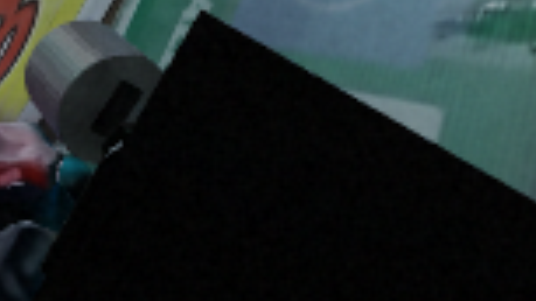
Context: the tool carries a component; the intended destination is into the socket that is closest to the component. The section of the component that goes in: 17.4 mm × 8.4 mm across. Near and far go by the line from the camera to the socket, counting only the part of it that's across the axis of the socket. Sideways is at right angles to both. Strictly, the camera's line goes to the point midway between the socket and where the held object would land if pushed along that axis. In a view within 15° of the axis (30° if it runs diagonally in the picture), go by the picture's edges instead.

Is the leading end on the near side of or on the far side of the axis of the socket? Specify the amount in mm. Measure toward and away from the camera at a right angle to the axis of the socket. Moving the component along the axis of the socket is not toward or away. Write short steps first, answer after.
Leading end at [116, 139], socket at [117, 110]
Gap along the axis ≈ 3.5 mm
Pushed straight in, it lands at [112, 134]
Its miss has a component of 15.2 px to the far side
Scale that way ≈ 2.61 px/mm
Offset = 15.2 / 2.61 = 5.8 mm
Final answer: far side, 5.8 mm
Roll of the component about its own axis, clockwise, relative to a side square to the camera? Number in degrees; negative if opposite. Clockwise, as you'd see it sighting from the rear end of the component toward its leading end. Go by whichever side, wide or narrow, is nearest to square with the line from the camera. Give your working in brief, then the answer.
Across its leading end, its midline runs from [108, 152] to [124, 126]
Square to the camera, that would run from [104, 150] to [128, 129]
So it's rolled about 23° counterclockwise
Final answer: -23
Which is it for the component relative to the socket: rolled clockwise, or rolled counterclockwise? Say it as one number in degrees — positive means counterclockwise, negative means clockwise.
3
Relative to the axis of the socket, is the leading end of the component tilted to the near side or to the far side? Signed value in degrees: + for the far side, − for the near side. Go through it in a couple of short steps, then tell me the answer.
Leading end at [116, 139]
10 mm back along its center line: [129, 154]
If it were straight, that would be at [129, 154]
The difference has a component of 0.3 px to the far side
At about 2.64 px/mm, that's 0.3 / 2.64 = 0.1 mm
Its rear end leans asin(0.1 / 10) = 1° that way, so its leading end points to the near side
Final answer: -1
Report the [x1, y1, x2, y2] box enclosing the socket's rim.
[88, 79, 145, 140]
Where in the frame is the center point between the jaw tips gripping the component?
[236, 270]
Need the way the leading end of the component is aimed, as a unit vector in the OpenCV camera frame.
[-0.56, -0.31, 0.77]
